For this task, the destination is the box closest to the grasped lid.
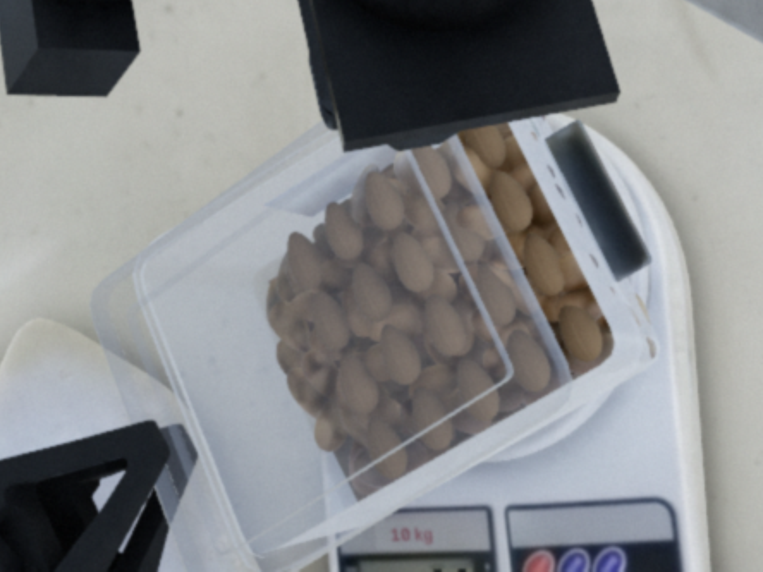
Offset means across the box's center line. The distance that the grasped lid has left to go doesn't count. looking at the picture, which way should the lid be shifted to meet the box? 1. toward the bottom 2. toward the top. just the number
2
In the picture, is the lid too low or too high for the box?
It's too low in the picture.
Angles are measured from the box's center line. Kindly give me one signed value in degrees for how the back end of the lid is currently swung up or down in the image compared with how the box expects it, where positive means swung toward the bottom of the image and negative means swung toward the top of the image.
+4°
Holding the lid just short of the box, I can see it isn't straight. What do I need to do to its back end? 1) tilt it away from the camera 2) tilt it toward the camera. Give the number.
2
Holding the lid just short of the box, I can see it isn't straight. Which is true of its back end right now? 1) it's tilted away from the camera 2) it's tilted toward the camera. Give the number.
1
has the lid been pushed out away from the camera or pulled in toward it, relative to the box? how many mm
pushed out away from the camera, 6 mm
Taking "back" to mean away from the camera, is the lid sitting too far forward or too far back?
too far back
